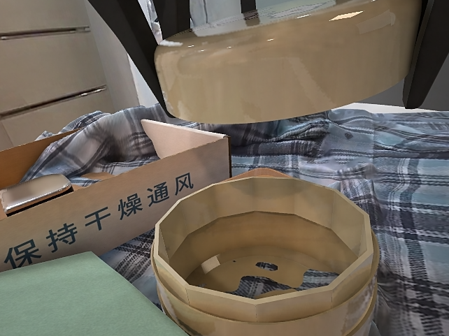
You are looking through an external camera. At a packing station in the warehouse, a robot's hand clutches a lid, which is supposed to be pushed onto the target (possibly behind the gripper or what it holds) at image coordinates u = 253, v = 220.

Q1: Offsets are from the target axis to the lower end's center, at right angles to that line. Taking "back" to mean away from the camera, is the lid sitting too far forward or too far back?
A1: too far back
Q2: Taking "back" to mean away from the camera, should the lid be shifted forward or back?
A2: forward
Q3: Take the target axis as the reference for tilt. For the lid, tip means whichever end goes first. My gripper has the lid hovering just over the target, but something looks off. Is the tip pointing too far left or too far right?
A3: Too far right.
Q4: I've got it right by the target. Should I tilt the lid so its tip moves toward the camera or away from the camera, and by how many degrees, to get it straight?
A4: Tip toward the camera, 7°
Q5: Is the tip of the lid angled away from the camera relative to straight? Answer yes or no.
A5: yes
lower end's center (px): (273, 78)
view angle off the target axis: 57 deg
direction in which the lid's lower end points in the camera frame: [0.22, 0.81, 0.55]
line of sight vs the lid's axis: 76 deg
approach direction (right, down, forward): [0.16, 0.87, 0.46]
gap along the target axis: 39.6 mm
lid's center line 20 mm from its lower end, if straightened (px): (271, 9)
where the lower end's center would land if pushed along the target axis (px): (276, 183)
